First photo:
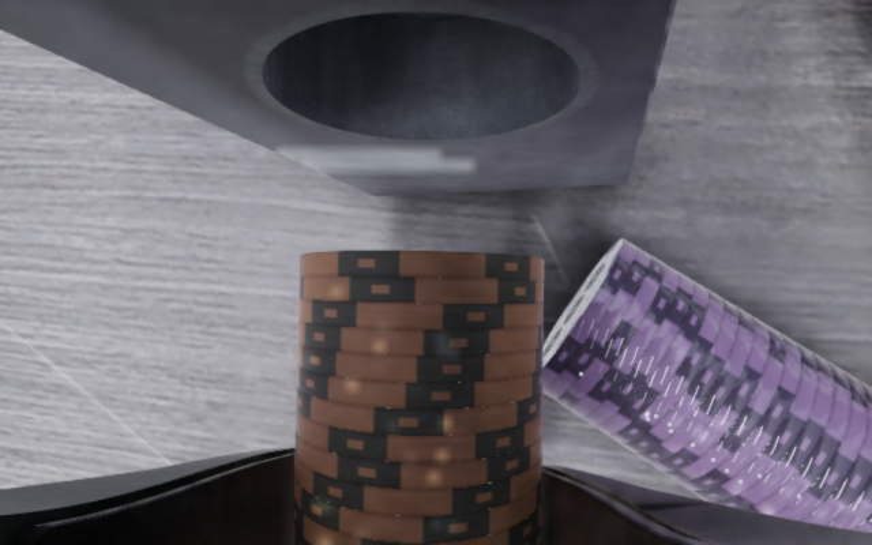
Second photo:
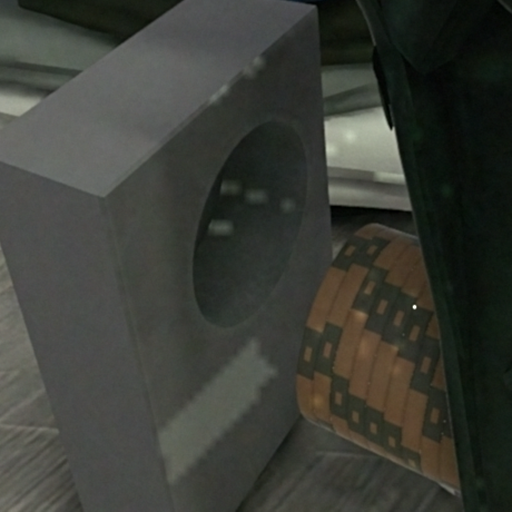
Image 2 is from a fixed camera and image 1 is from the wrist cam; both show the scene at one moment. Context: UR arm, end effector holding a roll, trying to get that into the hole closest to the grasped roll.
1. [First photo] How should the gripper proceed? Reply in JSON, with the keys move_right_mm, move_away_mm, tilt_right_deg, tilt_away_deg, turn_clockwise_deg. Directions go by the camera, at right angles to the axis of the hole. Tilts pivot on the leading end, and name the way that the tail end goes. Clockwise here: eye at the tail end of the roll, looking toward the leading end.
{"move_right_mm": -0.4, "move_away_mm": -13.6, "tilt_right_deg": 0, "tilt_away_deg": -1, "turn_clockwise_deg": 0}
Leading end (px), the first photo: [422, 258]
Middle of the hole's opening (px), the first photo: [422, 95]
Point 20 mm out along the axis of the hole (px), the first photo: [420, 237]
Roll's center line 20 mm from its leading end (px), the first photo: [420, 381]
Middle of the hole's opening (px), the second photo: [255, 224]
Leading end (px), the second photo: [347, 321]
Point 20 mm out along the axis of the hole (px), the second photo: [344, 254]
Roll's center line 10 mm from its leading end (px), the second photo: [395, 340]
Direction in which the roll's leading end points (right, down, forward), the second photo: [-0.82, -0.22, 0.52]
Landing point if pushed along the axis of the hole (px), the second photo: [250, 284]
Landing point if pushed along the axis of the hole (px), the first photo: [424, 126]
